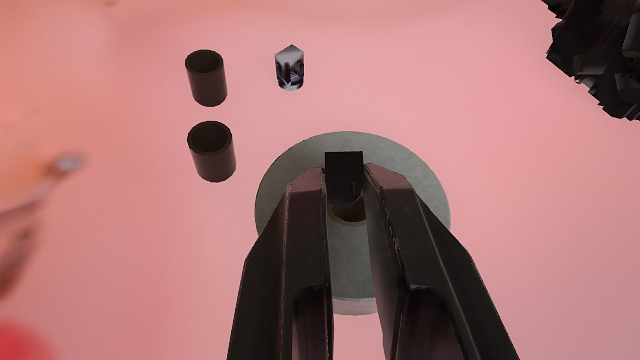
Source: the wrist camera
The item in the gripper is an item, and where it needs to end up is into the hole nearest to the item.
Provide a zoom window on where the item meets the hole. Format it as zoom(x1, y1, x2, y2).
zoom(280, 100, 420, 240)
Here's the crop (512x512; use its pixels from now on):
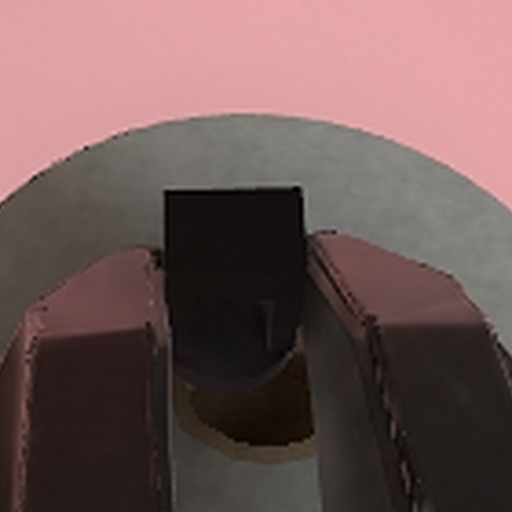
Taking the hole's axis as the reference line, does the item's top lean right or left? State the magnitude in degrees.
left, 0.1°
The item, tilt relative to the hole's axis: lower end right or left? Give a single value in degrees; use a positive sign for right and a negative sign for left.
+0.1
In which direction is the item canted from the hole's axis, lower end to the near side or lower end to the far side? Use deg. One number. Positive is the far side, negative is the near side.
+6.8
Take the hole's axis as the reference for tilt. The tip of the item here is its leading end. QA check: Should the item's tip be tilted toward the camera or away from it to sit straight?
The tip should be tilted 6.8° toward the camera.
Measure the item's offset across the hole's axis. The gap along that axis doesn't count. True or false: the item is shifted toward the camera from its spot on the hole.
True
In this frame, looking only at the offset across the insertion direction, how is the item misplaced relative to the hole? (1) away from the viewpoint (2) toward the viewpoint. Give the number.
2
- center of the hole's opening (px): (264, 377)
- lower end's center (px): (225, 330)
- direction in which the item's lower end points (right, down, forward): [0.01, 0.47, 0.88]
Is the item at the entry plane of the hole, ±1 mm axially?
no
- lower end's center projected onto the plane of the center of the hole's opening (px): (218, 388)
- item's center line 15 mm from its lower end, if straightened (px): (237, 217)
